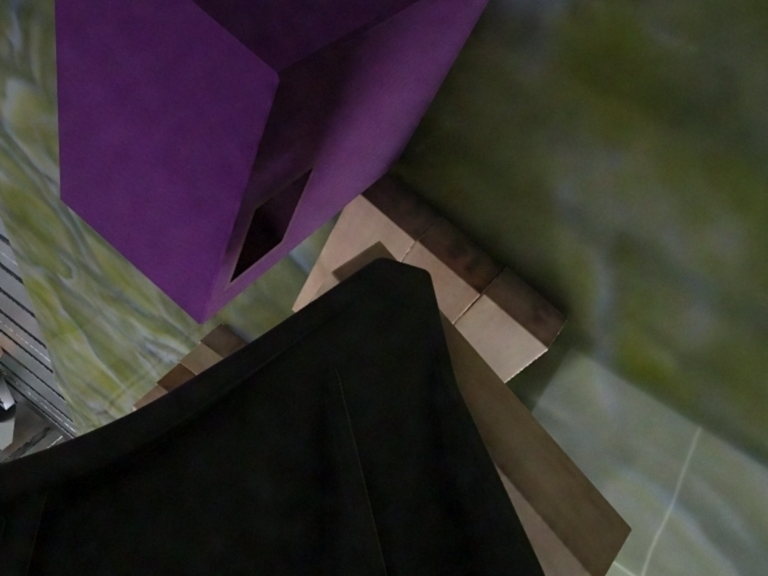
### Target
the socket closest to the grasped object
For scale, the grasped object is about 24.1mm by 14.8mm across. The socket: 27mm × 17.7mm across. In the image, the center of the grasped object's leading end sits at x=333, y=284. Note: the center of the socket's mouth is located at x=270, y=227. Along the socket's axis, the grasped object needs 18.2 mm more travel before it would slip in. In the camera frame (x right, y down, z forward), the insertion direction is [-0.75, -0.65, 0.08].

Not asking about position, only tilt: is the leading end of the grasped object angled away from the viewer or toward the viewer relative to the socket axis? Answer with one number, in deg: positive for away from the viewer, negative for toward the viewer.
1
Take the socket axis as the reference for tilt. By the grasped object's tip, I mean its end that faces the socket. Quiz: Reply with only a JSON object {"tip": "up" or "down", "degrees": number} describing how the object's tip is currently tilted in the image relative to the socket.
{"tip": "up", "degrees": 8}
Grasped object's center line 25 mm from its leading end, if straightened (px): x=424, y=362
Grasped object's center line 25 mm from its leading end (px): x=411, y=375
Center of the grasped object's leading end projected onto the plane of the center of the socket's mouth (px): x=269, y=228
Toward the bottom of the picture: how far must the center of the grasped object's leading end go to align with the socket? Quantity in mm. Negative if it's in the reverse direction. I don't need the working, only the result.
0
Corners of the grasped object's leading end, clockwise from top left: x=330, y=271, x=380, y=239, x=336, y=294, x=290, y=326
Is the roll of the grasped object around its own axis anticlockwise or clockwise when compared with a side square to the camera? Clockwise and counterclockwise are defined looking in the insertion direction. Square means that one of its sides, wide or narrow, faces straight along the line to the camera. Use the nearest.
Clockwise
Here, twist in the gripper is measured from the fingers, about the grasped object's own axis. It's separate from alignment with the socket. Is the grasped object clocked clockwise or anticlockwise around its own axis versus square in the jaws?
Anticlockwise
